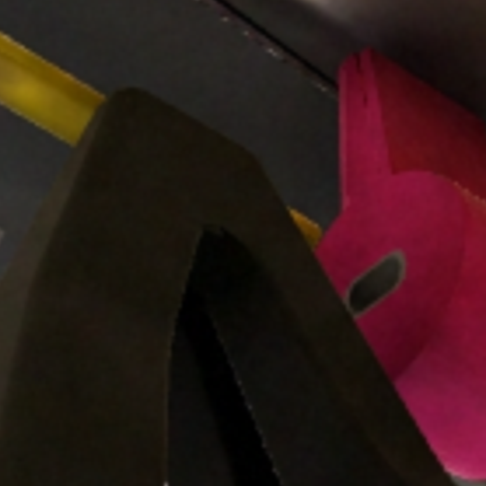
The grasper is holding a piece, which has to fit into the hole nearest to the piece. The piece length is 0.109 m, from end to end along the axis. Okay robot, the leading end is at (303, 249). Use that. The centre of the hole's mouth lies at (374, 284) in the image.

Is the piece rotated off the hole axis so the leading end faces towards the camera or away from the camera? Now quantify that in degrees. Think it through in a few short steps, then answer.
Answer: Leading end at (303, 249)
30 mm back along its center line: (19, 73)
If it were straight, that would be at (19, 87)
The difference has a component of 7.4 px away from the camera
At about 5.2 px/mm, that's 7.4 / 5.2 = 1.4 mm
Its back end leans asin(1.4 / 30) = 3° that way, so its leading end points towards the camera
=> Towards, 3°
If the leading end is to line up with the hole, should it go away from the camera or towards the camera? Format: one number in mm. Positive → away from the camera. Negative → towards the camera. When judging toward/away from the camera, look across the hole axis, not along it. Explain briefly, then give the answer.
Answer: Leading end at (303, 249), hole at (374, 284)
Gap along the axis ≈ 8.2 mm
Pushed straight in, it lands at (372, 288)
Its miss has a component of 0.1 px away from the camera
Scale that way ≈ 6.6 px/mm
Offset = 0.1 / 6.6 = 0.0 mm
=> 0.0
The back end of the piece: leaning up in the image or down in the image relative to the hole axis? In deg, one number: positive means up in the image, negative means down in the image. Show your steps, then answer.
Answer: Leading end at (303, 249)
30 mm back along its center line: (19, 73)
If it were straight, that would be at (19, 87)
The difference has a component of 13.1 px up in the image
At about 13.08 px/mm, that's 13.1 / 13.08 = 1.0 mm
Its back end leans asin(1.0 / 30) = 2° that way, so its leading end points down in the image
=> 2
